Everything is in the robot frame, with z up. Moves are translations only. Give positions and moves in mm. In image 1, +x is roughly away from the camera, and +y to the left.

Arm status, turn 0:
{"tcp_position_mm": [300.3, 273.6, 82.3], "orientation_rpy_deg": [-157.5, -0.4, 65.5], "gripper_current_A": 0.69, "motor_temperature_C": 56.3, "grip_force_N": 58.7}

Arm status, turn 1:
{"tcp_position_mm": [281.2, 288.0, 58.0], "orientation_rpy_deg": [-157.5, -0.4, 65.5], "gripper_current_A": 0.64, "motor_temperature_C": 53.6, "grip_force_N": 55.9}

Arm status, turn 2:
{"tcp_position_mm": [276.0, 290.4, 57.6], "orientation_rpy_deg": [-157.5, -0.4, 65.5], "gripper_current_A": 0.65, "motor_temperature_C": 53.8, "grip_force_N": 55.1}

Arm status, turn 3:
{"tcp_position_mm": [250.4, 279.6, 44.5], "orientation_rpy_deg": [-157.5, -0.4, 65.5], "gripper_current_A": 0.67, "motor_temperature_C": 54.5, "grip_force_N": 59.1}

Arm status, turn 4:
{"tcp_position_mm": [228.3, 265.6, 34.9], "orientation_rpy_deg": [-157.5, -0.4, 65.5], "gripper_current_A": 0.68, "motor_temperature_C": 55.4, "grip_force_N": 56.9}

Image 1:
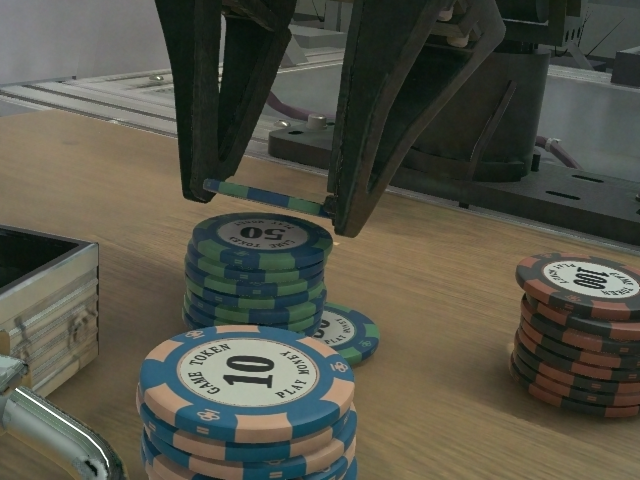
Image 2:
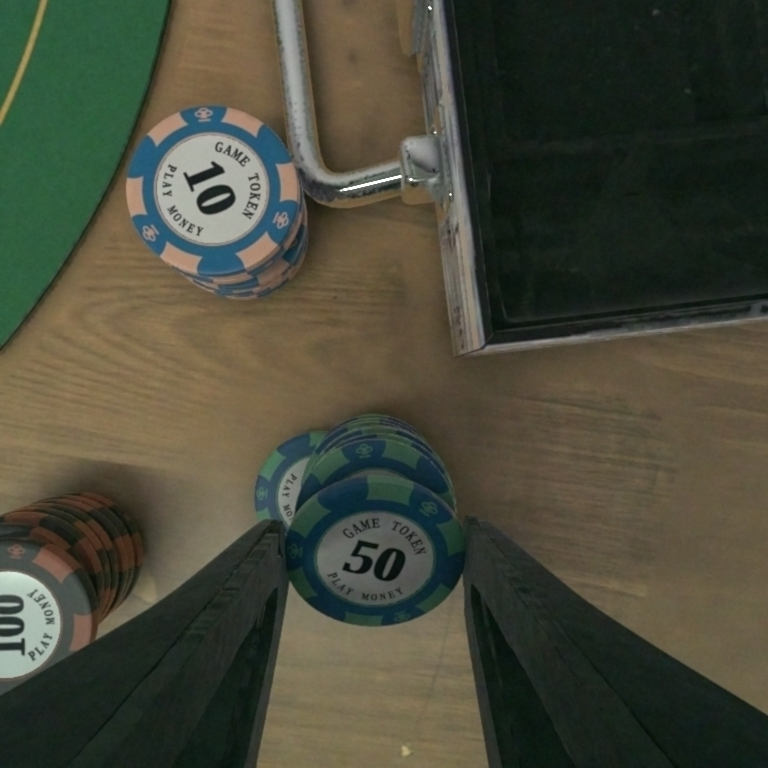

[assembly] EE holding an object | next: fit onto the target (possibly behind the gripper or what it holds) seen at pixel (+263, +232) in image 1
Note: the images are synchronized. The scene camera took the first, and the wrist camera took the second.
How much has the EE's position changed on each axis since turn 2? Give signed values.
[-47.7, -24.8, -22.7]
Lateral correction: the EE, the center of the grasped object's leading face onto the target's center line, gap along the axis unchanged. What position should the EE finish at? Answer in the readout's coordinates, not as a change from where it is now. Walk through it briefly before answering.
Now at [228.3, 265.6, 34.9]
Move by [-3.4, 1.5, 0.0]
x: 228.3 - 3.4 = 224.9
y: 265.6 + 1.5 = 267.1
z: 34.9 + 0.0 = 34.9
Answer: [224.9, 267.1, 34.9]
